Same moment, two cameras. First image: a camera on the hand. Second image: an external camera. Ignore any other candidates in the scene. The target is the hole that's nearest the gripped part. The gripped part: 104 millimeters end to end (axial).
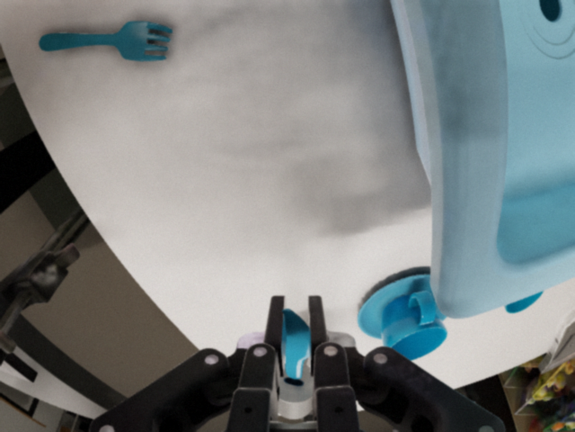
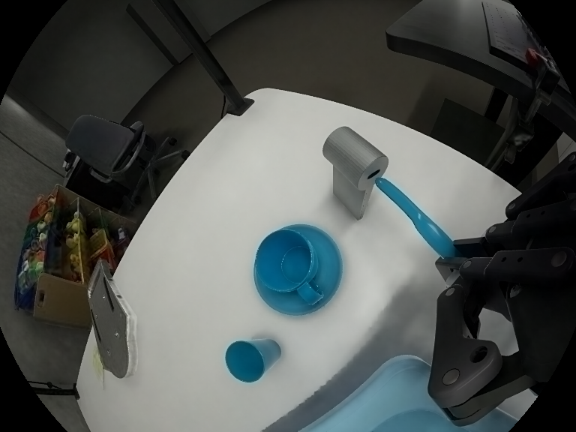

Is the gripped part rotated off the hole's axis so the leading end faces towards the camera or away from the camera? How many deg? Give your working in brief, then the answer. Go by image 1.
If it were straight, the gripped part would be seen about 24° from end-on
It's seen about 17° from end-on
Its back end leans 24 - 17 = 7° towards the camera, so its leading end points away from the camera
Final answer: Away, 7°
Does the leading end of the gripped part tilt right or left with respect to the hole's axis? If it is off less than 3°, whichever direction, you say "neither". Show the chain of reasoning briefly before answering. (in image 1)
Leading end at [294, 377]
50 mm back along its center line: [294, 354]
If it were straight, that would be at [293, 345]
The difference has a component of 1.0 px right
At about 1.64 px/mm, that's 1.0 / 1.64 = 0.6 mm
Its back end leans asin(0.6 / 50) = 1° that way, so its leading end points left
Final answer: neither
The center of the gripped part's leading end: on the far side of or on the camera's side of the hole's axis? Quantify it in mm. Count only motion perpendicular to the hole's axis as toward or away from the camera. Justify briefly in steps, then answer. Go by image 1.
Image 1: leading end at [294, 377], hole at [293, 381]
Image 2: leading end at [376, 178], hole at [373, 174]
Let g be the gap along the axis, d the offset away from image 1's camera, and s the offset to the right in image 1
s ≈ 0.3 mm
In image 1 it looks 3.2 mm out along the axis: 0.39 g + 0.92 d = 3.2
In image 2 it looks 4.1 mm out along the axis: 0.93 g + 0.35 d - 0.15 s = 4.1
Solving: g = 3.7 mm, d = 1.9 mm
Final answer: Far side, 1.9 mm
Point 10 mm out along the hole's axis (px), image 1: [293, 376]
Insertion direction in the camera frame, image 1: [0.02, 0.82, 0.57]
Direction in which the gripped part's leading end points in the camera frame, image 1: [0.01, 0.75, 0.67]
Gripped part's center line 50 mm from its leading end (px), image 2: [421, 220]
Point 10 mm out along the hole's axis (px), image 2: [382, 182]
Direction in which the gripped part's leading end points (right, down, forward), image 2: [-0.45, -0.66, 0.60]
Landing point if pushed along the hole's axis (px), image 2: [373, 175]
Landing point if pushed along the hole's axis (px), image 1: [294, 379]
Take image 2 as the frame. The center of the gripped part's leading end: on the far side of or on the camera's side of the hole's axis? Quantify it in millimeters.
Far side, 1.6 mm
